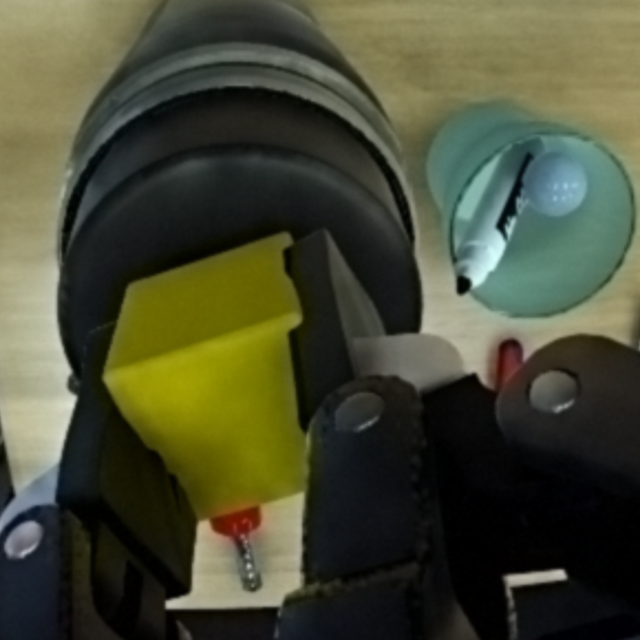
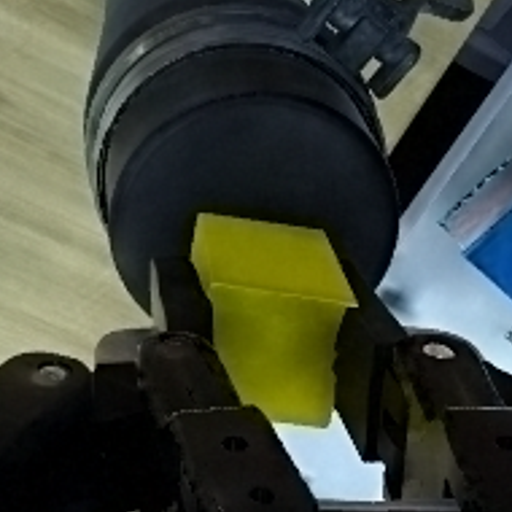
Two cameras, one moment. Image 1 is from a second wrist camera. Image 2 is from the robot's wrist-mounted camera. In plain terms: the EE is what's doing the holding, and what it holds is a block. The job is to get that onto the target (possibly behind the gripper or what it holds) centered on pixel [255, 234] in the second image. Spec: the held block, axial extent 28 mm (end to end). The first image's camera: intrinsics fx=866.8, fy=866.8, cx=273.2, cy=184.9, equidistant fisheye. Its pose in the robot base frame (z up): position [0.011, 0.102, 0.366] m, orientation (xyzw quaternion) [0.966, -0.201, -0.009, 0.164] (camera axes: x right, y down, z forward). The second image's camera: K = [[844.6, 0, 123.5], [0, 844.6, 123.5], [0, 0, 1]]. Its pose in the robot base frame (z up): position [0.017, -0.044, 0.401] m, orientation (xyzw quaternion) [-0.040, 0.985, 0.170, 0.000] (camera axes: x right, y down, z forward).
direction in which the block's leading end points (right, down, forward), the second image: [0.02, -0.34, 0.94]
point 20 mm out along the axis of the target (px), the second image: (268, 281)
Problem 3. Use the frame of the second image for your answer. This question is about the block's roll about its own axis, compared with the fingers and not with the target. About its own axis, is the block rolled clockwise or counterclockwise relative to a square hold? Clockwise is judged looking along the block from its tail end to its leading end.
clockwise
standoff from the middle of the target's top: 9.9 mm
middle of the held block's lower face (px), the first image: (238, 328)
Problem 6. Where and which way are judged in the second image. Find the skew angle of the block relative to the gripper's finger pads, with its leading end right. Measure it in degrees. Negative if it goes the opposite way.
3.0
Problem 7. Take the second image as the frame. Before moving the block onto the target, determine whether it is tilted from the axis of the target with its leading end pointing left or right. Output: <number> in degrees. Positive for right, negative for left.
0.2
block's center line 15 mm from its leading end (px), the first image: (239, 377)
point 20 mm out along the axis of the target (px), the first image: (242, 391)
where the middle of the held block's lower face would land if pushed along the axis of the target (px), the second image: (244, 254)
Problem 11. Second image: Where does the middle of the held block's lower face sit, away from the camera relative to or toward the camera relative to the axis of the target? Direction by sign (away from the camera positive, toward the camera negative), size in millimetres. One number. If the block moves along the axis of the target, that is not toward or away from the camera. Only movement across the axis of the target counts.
4.1
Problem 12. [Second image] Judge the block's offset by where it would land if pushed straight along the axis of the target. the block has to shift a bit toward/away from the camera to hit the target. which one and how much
toward, 4.1 mm
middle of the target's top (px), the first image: (240, 328)
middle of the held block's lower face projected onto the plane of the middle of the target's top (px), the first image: (237, 300)
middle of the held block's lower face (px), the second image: (250, 277)
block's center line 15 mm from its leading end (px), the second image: (259, 316)
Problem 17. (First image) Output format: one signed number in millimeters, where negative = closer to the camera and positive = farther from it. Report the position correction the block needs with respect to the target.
5.3
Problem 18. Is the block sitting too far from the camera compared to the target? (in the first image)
No
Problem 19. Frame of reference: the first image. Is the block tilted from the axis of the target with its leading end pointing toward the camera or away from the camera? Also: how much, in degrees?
0.3° away
